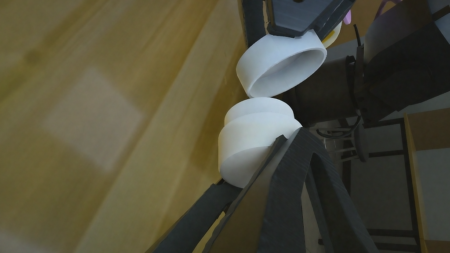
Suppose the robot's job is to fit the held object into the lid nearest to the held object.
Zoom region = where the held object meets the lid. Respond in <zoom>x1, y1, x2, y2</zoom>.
<zoom>120, 0, 330, 210</zoom>
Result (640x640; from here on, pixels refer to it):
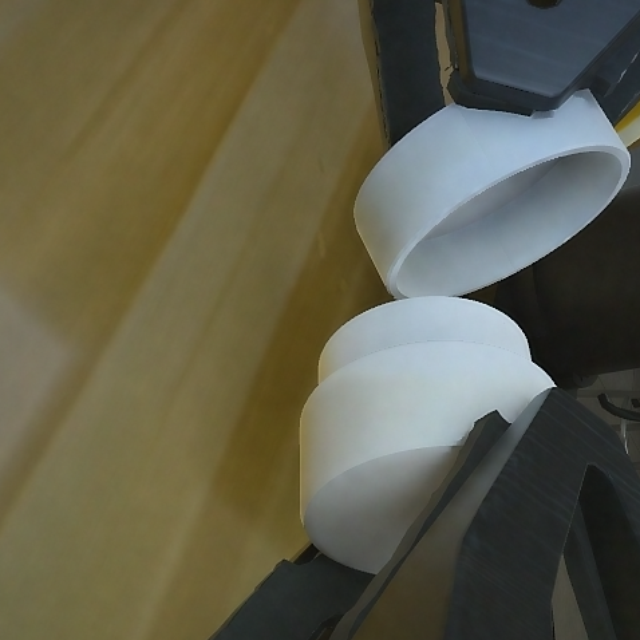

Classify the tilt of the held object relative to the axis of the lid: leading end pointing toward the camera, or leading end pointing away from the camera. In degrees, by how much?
26° away

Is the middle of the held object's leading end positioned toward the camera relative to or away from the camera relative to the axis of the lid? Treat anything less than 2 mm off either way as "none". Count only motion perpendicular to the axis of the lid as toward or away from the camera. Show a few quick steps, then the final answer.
Leading end at [423, 368], lid at [507, 232]
Gap along the axis ≈ 8.1 mm
Pushed straight in, it lands at [397, 317]
Its miss has a component of 23.3 px away from the camera
Scale that way ≈ 2.46 px/mm
Offset = 23.3 / 2.46 = 9.5 mm
Answer: away

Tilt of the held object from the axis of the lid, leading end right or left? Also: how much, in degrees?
14° right

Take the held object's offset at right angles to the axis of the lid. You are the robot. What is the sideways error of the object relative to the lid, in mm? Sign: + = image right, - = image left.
-17.9 mm

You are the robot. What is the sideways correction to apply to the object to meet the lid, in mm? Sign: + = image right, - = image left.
+17.9 mm

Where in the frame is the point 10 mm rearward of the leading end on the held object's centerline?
[429, 428]

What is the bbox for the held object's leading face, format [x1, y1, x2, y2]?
[318, 296, 528, 427]

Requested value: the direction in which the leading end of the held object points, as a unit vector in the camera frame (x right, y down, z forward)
[-0.02, -0.80, 0.61]

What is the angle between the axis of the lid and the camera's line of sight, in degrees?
70

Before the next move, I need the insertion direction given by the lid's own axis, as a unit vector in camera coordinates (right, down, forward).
[-0.40, -0.87, 0.29]
